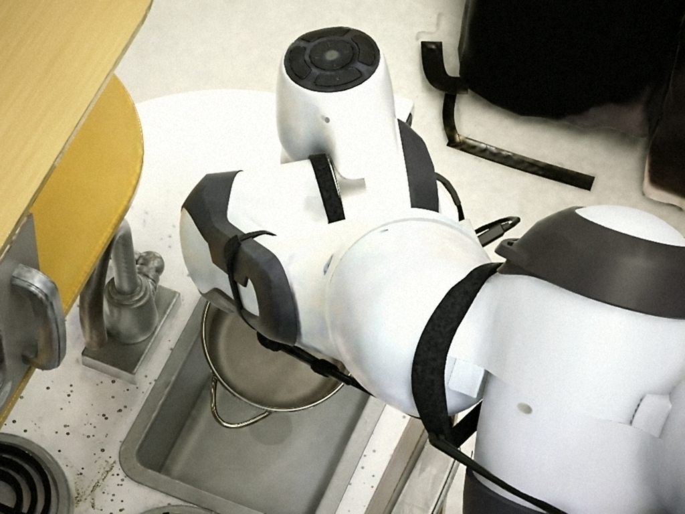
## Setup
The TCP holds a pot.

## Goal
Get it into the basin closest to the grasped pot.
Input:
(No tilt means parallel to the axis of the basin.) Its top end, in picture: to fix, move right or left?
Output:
left
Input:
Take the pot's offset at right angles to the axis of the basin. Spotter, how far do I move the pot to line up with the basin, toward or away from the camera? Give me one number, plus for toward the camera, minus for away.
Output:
+8.0 mm
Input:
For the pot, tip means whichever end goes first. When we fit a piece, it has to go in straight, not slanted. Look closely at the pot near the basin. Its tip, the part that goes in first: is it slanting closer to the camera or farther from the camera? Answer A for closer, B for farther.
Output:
B
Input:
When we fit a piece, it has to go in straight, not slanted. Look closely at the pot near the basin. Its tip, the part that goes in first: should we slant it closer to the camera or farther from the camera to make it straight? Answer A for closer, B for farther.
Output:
A
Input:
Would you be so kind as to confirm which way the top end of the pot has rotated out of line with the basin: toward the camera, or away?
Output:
Toward
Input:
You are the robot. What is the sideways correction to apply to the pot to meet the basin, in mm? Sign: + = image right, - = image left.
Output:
-4.3 mm
